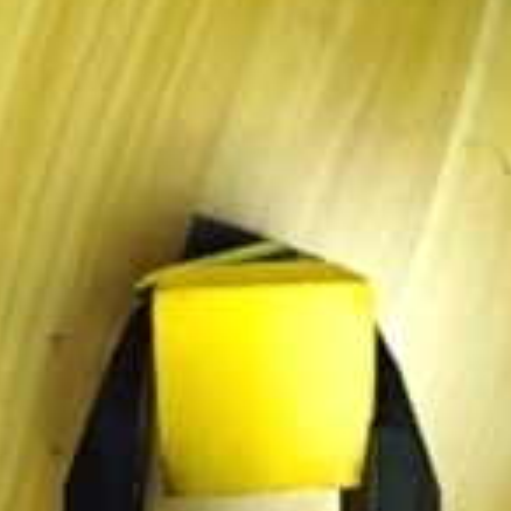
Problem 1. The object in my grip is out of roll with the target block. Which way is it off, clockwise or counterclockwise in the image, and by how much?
Clockwise, by 13°.
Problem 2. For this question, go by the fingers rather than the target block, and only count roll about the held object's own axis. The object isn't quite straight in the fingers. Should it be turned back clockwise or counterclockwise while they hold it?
It should be turned back clockwise, 6 degrees.
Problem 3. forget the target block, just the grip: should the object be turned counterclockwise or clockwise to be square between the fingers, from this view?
clockwise
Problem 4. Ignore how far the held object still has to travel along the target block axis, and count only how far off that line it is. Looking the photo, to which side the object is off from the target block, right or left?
Right
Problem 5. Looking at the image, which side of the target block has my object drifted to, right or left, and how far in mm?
Right, 4.2 mm
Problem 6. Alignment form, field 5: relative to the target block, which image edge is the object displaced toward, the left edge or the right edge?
Right edge
